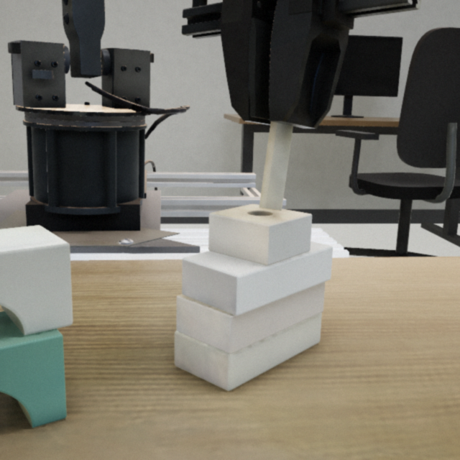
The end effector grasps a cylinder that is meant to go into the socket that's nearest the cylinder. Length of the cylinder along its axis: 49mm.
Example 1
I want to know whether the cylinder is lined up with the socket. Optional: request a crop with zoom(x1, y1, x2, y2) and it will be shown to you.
zoom(220, 120, 320, 220)
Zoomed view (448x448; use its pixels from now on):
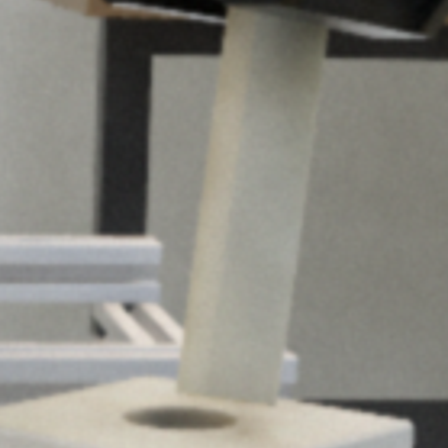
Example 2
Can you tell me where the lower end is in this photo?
(225, 399)
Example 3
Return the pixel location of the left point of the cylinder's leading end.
(175, 392)
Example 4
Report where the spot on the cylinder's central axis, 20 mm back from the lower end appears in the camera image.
(257, 168)
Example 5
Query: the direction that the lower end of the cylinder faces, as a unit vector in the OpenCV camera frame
[-0.13, 0.99, 0.03]
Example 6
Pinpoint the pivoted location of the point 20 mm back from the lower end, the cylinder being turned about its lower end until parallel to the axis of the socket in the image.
(235, 166)
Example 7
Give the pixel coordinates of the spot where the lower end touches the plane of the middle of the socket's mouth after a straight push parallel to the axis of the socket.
(224, 426)
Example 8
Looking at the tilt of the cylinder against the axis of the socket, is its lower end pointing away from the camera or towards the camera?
towards
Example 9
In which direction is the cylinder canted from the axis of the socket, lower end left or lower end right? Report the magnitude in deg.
6 deg left
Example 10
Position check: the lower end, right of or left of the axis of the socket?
right
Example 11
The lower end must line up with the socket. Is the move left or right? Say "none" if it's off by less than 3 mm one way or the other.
left
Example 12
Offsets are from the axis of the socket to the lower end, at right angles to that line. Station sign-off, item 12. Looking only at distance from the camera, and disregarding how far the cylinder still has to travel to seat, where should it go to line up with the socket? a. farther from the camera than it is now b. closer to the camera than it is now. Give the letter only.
a
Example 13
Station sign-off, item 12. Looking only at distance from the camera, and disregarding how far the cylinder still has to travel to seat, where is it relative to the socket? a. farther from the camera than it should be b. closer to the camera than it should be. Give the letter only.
b
